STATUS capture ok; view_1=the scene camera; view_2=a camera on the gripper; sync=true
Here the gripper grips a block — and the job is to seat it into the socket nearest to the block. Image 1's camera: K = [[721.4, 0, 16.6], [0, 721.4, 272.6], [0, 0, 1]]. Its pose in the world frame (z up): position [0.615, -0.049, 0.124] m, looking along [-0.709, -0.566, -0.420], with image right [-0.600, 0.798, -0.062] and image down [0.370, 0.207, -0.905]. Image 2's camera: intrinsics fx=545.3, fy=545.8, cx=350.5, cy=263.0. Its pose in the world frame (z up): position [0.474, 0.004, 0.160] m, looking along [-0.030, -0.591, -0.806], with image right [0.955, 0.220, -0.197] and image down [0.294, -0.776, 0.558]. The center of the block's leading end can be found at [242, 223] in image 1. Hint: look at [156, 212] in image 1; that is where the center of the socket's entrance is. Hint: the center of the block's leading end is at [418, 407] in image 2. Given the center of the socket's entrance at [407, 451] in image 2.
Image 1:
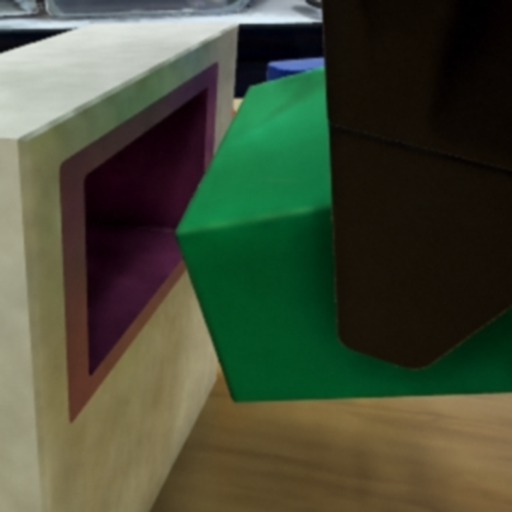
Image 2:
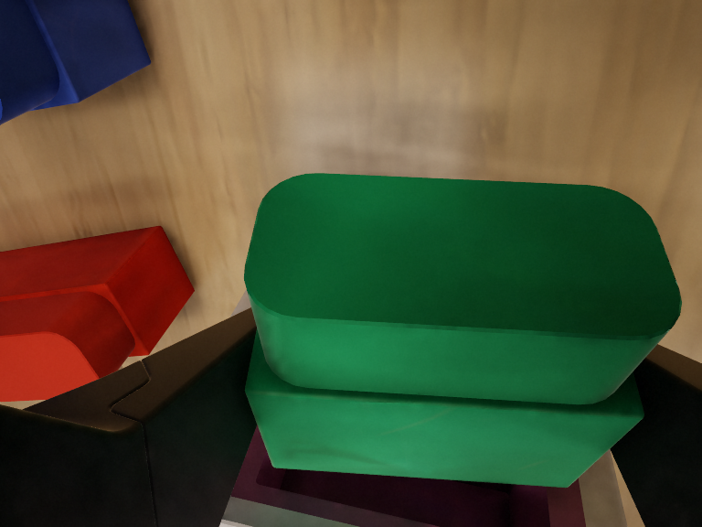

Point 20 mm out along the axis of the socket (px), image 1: [264, 225]
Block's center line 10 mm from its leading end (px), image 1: [299, 214]
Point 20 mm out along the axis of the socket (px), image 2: [420, 396]
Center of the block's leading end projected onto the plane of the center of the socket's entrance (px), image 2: [408, 450]
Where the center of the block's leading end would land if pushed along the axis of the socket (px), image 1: [156, 213]
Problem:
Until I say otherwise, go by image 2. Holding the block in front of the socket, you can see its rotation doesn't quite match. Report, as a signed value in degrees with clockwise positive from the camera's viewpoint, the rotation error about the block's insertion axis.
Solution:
-8.0 degrees
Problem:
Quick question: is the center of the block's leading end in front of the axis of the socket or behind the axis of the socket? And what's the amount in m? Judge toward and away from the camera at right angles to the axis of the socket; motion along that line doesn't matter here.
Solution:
0.0002 m behind
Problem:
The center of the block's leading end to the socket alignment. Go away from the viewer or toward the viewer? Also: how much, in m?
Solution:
0.0002 m toward
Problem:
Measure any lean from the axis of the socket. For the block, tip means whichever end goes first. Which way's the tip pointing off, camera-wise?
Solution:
Away from the camera.
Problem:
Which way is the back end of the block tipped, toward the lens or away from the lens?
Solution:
Toward the lens
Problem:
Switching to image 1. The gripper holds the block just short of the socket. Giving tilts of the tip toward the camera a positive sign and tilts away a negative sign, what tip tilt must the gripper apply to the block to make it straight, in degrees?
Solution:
+5.3°
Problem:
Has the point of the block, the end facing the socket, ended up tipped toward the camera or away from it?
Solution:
Away from it
